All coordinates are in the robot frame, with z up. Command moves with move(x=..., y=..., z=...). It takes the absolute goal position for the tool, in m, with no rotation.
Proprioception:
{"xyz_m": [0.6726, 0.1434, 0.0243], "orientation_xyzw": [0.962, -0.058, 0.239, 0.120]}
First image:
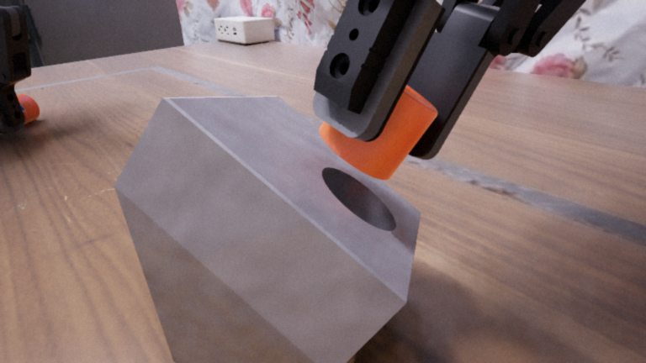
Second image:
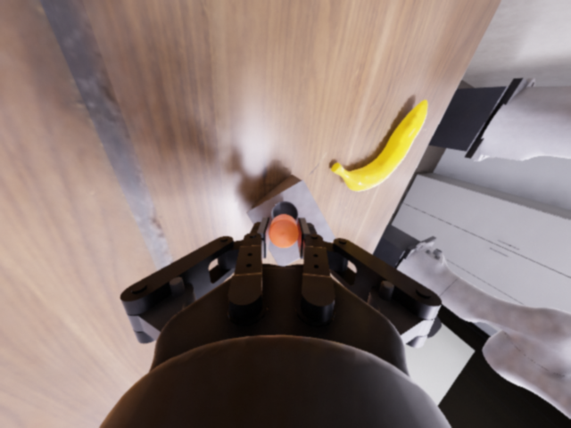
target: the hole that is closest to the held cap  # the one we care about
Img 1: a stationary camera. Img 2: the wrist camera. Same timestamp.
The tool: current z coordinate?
0.0243 m

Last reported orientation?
[0.962, -0.058, 0.239, 0.120]
